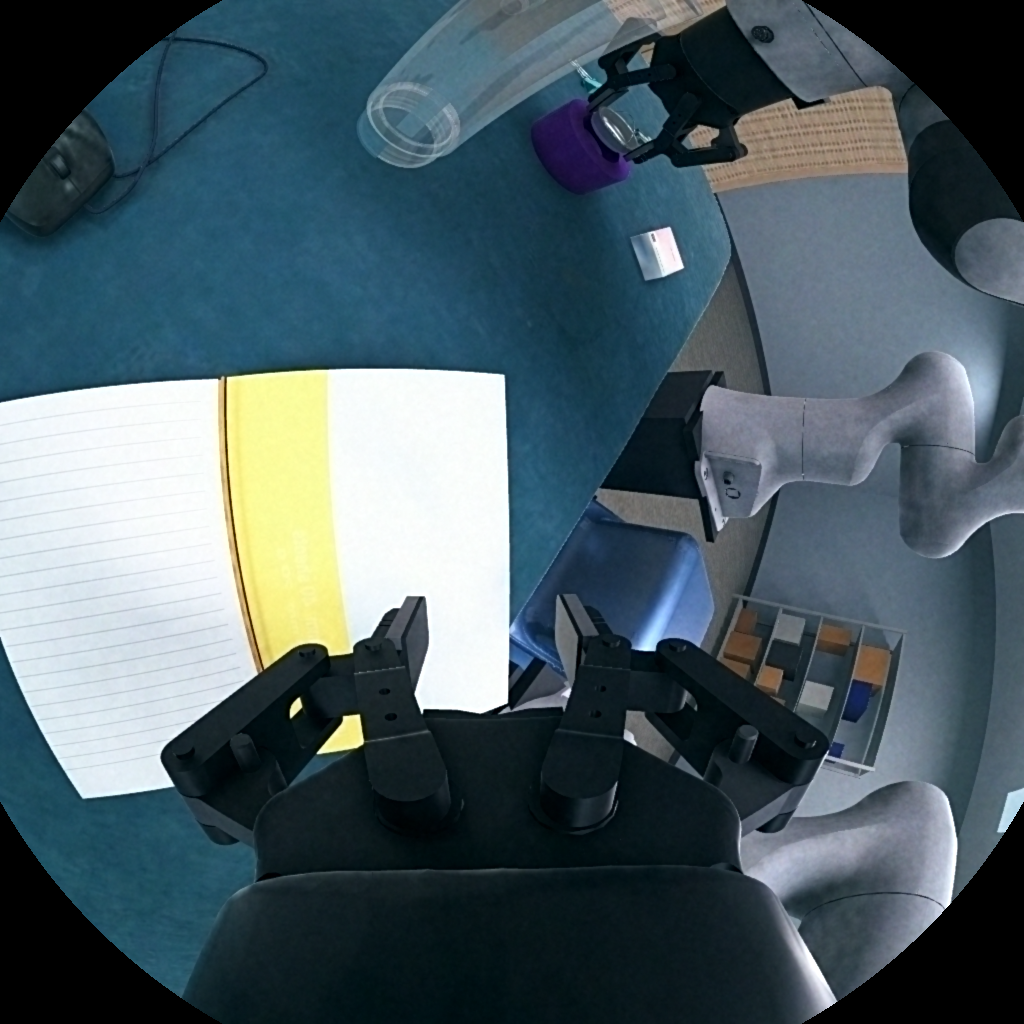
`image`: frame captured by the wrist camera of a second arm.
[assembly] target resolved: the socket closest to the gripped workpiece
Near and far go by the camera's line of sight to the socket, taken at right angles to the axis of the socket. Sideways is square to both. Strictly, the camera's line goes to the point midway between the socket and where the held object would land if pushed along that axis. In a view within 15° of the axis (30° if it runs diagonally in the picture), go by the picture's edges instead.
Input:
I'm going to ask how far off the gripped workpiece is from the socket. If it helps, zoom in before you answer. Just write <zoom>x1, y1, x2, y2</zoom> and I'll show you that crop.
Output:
<zoom>550, 80, 650, 180</zoom>
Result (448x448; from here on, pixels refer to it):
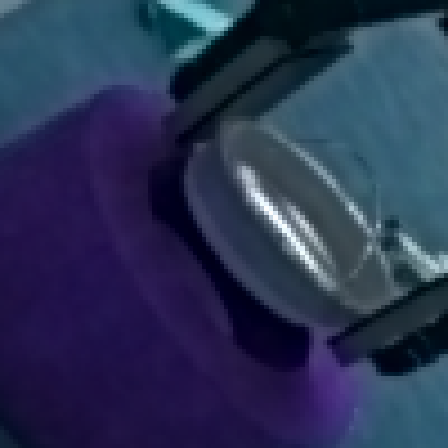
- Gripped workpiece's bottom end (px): (254, 247)
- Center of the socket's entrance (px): (233, 261)
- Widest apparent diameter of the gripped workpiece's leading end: 205 px
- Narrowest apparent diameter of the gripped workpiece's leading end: 71 px
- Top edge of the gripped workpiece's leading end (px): (189, 169)
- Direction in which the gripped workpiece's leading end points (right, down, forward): [-0.62, -0.04, 0.79]
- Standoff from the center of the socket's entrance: 5 mm
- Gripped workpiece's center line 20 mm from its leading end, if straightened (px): (339, 213)
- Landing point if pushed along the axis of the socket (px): (232, 257)
